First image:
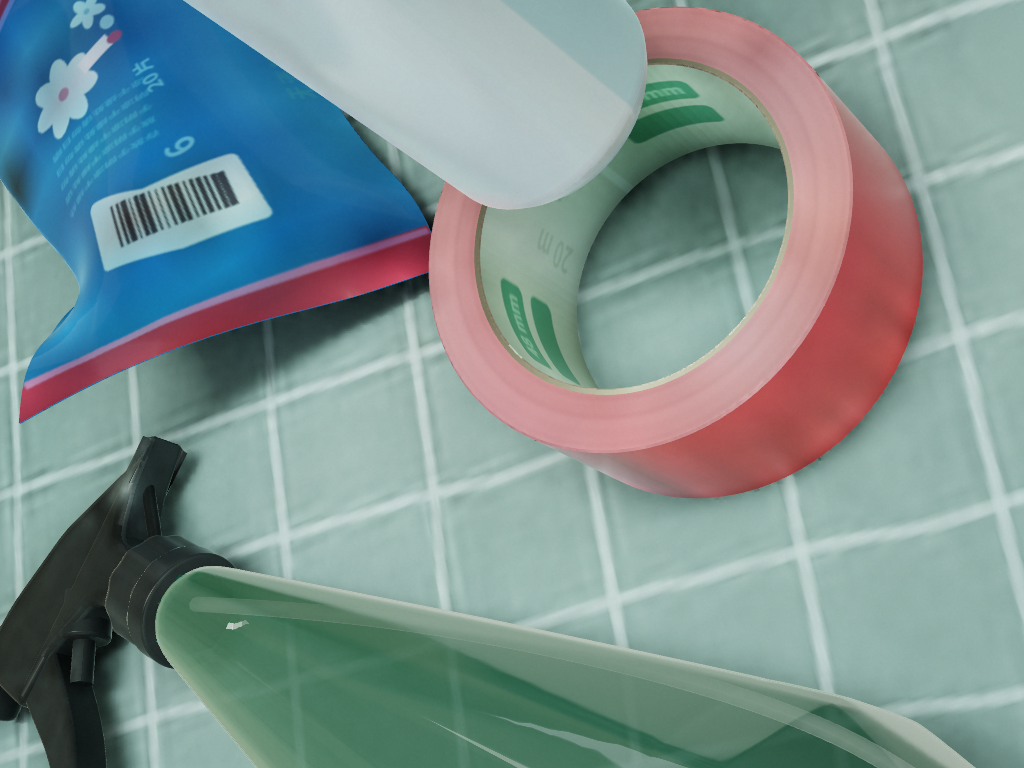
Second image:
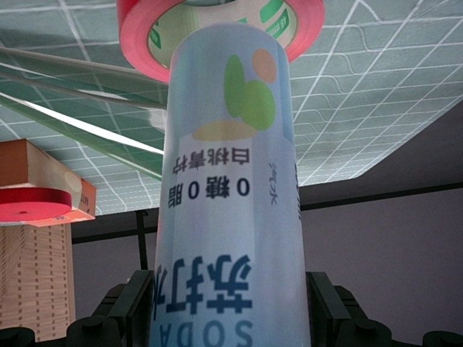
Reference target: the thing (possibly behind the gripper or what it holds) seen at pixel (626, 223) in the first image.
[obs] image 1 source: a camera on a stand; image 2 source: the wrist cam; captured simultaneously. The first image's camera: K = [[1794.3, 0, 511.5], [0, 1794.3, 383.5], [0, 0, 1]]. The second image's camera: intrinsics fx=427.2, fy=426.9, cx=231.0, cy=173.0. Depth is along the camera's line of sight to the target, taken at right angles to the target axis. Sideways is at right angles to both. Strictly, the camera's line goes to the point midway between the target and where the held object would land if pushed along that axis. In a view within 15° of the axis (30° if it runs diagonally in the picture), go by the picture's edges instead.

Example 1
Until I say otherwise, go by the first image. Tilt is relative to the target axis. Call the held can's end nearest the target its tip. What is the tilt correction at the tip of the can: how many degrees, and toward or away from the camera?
14° away from the camera
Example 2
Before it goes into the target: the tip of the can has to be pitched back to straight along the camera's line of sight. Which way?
Away from the lens
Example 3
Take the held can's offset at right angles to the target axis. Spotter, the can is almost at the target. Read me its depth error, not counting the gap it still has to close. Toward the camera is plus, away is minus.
-15.6 mm
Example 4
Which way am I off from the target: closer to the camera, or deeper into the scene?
Deeper into the scene.
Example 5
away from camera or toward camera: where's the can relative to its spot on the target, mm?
away from camera, 15.6 mm
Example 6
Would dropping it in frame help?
Yes
